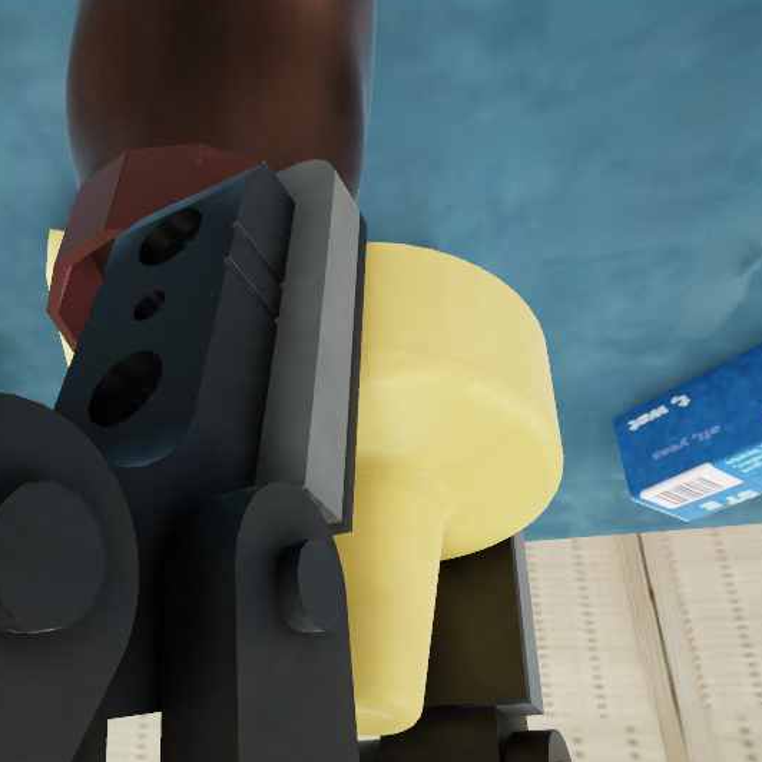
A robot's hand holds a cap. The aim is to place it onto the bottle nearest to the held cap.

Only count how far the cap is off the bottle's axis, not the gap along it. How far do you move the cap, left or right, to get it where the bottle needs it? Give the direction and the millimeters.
23 mm left

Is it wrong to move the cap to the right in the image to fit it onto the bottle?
Yes

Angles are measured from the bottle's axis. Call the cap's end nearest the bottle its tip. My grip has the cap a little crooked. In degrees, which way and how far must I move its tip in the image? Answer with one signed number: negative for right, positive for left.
2°

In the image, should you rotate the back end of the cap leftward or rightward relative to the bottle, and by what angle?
Rightward, 2°

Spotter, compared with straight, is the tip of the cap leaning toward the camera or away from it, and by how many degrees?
Away from the camera, 3°

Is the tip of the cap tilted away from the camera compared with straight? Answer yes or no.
yes

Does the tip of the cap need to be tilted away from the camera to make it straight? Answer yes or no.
no

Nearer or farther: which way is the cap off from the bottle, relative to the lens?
Nearer

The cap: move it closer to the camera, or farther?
Farther
